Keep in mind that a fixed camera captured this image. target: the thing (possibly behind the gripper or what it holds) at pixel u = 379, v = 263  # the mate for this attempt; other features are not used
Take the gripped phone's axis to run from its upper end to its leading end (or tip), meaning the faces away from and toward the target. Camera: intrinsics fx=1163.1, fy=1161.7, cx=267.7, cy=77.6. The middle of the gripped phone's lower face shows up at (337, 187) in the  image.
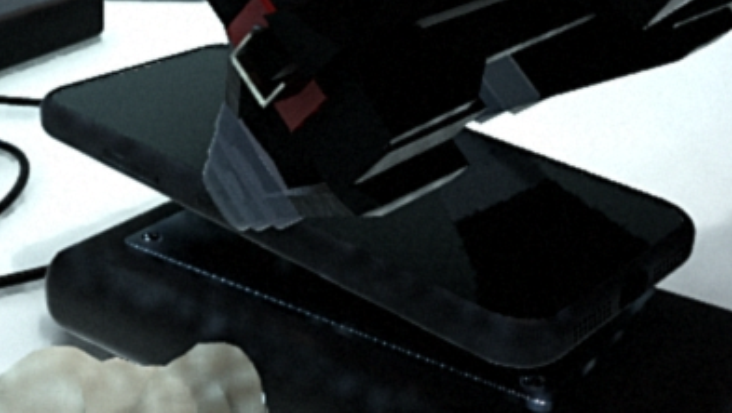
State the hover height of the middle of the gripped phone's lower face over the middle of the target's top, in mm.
13.2 mm

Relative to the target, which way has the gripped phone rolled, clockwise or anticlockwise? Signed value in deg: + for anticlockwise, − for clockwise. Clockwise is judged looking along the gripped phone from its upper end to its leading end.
-6

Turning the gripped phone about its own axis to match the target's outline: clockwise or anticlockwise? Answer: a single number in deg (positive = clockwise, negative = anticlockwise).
-6

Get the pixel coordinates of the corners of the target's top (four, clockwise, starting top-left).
(116, 240), (267, 167), (661, 288), (548, 407)

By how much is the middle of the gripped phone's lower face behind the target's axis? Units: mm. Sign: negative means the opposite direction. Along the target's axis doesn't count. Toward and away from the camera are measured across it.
+16.3

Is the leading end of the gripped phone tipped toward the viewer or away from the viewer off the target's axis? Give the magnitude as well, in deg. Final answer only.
Away, 3 degrees

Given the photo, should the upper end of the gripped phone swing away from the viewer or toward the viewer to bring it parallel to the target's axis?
Away

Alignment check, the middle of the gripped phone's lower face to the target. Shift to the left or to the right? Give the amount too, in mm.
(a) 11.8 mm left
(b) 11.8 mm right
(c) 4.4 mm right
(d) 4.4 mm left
b

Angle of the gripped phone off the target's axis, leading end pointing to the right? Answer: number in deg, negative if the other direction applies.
-2

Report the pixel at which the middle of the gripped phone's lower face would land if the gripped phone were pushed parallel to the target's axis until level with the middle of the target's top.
(335, 233)

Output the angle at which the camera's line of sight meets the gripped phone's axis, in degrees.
64 degrees

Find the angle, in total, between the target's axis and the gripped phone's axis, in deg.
3 degrees
